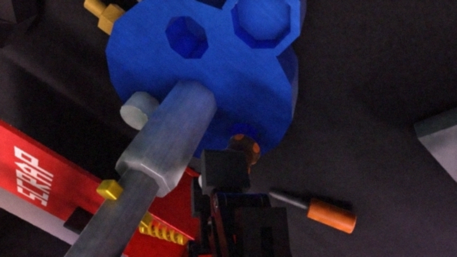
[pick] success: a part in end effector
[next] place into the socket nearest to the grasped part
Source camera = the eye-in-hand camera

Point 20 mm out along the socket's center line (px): (233, 164)
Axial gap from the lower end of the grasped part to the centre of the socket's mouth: 6 mm
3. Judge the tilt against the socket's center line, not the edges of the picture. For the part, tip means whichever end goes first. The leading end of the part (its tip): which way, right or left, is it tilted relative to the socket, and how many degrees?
Right, 12.4°
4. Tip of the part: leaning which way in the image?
Right
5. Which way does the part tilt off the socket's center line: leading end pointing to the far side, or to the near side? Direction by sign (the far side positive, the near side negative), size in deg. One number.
1.4
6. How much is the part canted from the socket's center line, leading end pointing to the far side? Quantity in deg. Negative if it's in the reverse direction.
1.4
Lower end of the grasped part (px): (246, 146)
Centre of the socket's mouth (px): (243, 136)
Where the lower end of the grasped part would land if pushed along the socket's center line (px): (249, 137)
